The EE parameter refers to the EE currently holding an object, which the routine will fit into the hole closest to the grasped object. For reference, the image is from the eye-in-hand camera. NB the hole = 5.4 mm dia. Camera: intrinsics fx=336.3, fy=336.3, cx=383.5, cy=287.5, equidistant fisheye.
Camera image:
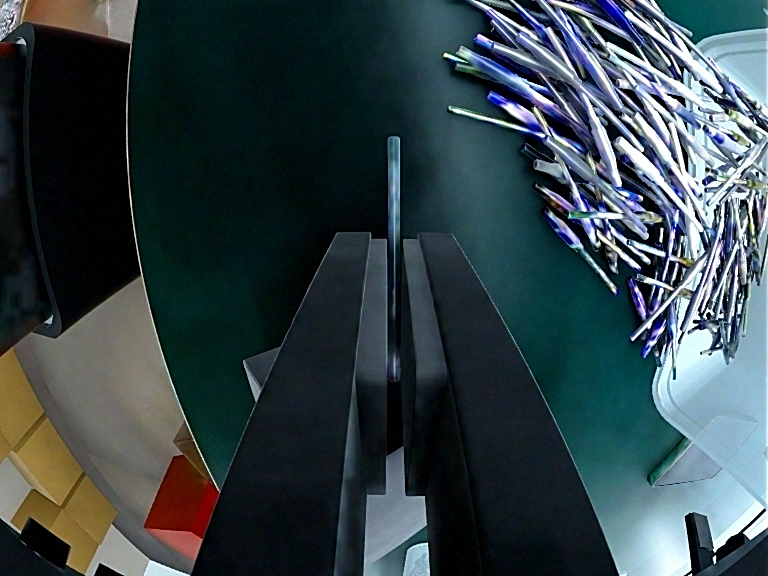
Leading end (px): (393, 379)
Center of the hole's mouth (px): (393, 407)
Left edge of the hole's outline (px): (381, 408)
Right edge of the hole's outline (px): (406, 407)
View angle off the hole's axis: 46°
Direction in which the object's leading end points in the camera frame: [0.01, 0.96, 0.29]
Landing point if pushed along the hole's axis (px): (393, 385)

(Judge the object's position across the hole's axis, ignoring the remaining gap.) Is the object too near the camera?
No

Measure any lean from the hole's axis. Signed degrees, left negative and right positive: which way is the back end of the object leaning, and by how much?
+2°

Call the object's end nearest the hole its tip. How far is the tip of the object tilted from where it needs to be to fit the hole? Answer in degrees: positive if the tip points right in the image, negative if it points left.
-2°

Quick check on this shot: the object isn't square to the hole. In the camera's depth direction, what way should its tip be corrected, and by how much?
Away from the camera, 7°
